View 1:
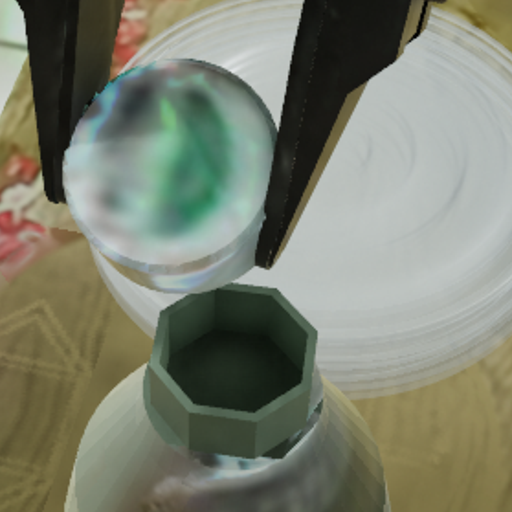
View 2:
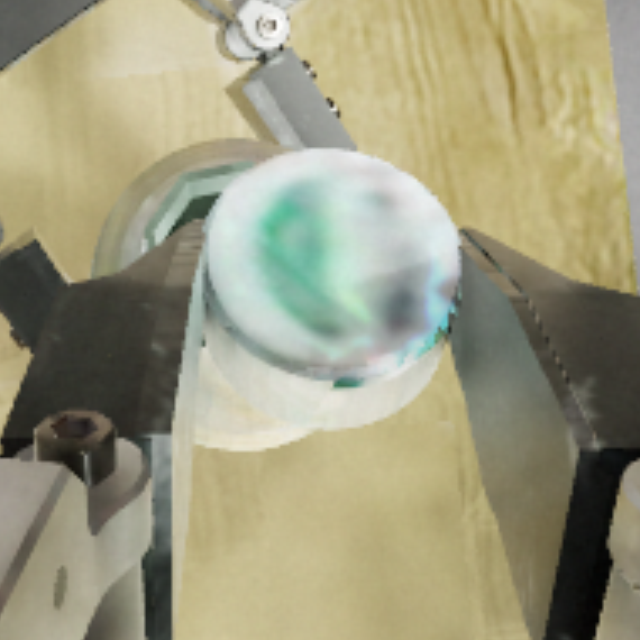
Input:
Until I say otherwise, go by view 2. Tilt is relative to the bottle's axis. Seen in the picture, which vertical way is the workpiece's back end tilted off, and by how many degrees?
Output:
Up, 24°

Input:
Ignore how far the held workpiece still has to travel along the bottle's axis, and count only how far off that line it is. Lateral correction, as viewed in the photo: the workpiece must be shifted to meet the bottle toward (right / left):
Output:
Left

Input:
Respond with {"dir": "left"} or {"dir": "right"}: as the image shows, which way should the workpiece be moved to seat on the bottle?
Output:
{"dir": "left"}

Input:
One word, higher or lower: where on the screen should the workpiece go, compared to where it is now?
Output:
higher

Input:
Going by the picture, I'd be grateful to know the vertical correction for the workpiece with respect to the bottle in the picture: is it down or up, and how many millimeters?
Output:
Up, 11.4 mm
